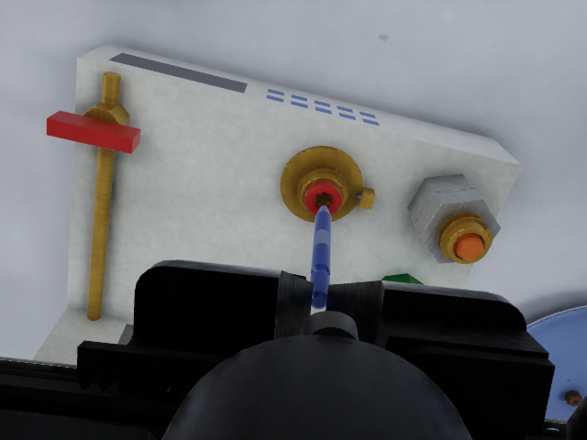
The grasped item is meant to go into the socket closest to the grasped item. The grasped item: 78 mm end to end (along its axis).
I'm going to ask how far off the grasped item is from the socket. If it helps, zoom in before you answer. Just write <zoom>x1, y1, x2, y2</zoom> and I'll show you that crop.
<zoom>260, 150, 360, 250</zoom>
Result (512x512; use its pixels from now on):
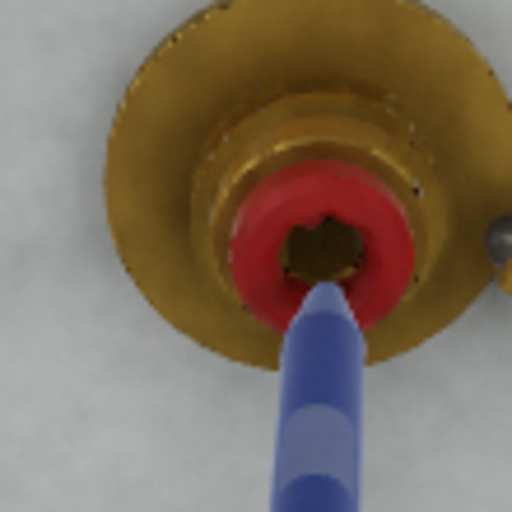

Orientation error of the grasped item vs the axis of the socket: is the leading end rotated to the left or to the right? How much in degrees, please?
right, 4 degrees

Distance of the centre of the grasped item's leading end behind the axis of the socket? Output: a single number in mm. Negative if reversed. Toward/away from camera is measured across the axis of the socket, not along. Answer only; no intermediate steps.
2.4

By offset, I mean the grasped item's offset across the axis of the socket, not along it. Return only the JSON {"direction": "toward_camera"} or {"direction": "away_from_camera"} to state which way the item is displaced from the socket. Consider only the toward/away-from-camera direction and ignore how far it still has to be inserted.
{"direction": "away_from_camera"}
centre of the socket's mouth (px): [323, 264]
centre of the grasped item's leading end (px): [326, 297]
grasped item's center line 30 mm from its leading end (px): [318, 449]
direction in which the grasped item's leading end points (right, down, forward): [0.08, -0.46, 0.89]
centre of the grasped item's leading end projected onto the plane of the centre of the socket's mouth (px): [325, 286]
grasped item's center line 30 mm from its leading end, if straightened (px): [344, 451]
